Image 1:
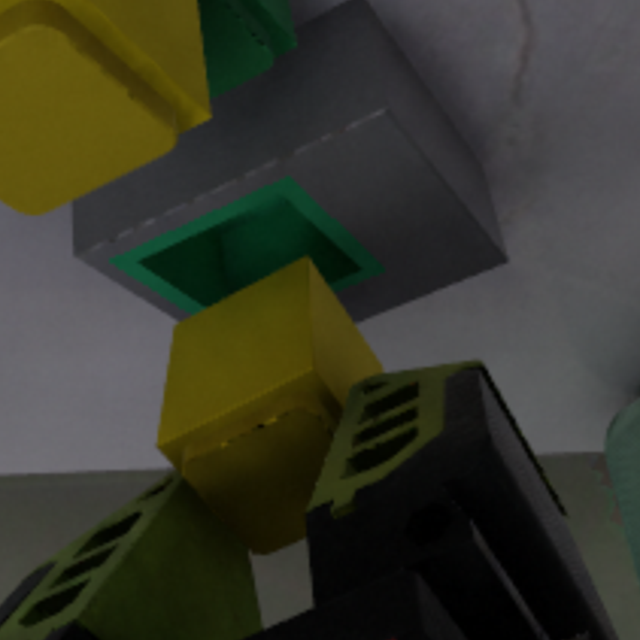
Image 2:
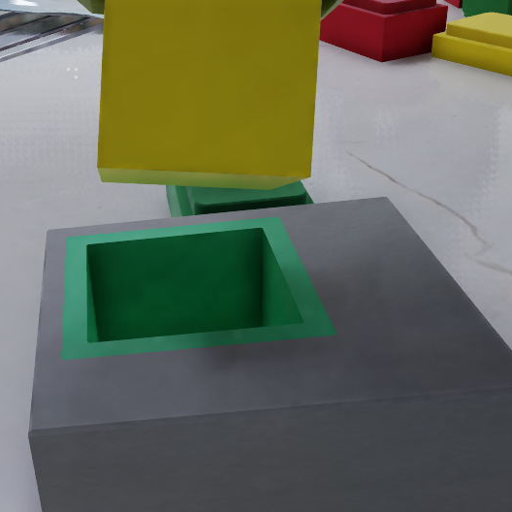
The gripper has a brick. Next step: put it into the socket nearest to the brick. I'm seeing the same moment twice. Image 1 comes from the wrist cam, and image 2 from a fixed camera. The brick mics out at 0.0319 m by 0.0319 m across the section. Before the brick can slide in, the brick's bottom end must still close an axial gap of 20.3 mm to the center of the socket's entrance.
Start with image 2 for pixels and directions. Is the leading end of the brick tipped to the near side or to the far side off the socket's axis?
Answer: near side

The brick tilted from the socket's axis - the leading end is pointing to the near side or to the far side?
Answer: near side

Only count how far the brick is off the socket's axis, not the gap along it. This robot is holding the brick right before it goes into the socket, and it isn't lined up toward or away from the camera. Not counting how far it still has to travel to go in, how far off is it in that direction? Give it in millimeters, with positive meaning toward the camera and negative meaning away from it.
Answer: +1.9 mm

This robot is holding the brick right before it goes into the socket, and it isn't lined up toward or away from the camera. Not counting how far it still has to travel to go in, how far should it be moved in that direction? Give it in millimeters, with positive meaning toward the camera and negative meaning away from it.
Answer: -1.9 mm

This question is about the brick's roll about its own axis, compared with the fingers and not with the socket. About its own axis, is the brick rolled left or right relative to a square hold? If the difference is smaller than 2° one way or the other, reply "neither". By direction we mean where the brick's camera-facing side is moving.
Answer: neither

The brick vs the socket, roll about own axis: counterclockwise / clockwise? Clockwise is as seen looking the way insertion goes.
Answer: clockwise

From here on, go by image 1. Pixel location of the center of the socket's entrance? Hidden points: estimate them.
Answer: (254, 265)

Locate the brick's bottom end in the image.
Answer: (280, 346)

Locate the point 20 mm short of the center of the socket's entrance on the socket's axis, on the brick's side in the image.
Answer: (265, 345)

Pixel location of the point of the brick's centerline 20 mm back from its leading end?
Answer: (281, 404)

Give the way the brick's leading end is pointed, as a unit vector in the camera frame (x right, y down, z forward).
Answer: [-0.08, -0.56, 0.82]

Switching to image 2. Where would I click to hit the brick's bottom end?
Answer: (193, 180)

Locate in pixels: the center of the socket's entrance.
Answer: (183, 279)

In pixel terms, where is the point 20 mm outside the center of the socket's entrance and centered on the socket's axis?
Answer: (177, 178)

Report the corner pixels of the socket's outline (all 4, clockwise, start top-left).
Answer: (86, 244), (262, 227), (304, 323), (87, 343)

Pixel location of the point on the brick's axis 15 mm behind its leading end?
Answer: (198, 90)

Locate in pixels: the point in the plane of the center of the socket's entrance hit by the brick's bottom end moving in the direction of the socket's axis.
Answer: (198, 283)

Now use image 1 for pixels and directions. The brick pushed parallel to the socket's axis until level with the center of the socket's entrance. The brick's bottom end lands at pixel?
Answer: (269, 265)
